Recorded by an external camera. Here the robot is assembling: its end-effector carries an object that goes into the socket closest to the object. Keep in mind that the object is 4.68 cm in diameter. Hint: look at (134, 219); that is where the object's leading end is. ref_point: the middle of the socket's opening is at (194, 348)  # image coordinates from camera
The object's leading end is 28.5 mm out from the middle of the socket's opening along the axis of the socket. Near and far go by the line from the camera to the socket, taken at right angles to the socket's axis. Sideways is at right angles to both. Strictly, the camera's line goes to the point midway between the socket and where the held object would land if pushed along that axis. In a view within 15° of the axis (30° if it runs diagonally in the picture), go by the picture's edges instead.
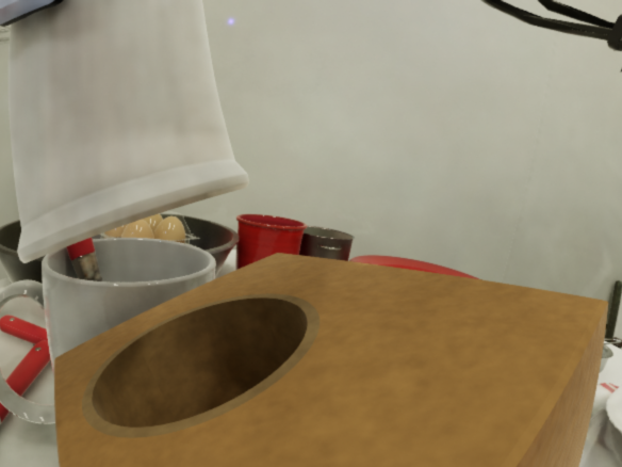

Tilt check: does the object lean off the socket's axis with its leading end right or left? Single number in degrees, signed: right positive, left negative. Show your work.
Leading end at (134, 219)
30 mm back along its center line: (108, 70)
If it were straight, that would be at (104, 70)
The difference has a component of 4.0 px right
At about 5.15 px/mm, that's 4.0 / 5.15 = 0.8 mm
Its tail end leans asin(0.8 / 30) = 2° that way, so its leading end points left
Answer: -2
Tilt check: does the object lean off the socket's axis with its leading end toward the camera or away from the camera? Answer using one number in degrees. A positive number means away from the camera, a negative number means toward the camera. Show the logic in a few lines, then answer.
Leading end at (134, 219)
30 mm back along its center line: (108, 70)
If it were straight, that would be at (104, 70)
The difference has a component of 0.9 px away from the camera
At about 1.68 px/mm, that's 0.9 / 1.68 = 0.5 mm
Its tail end leans asin(0.5 / 30) = 1° that way, so its leading end points toward the camera
Answer: -1
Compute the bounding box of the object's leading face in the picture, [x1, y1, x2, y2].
[22, 186, 250, 264]
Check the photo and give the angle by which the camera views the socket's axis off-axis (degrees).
68°
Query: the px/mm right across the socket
4.7
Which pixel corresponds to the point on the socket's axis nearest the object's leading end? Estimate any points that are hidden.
(148, 214)
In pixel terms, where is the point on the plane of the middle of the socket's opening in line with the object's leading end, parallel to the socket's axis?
(181, 352)
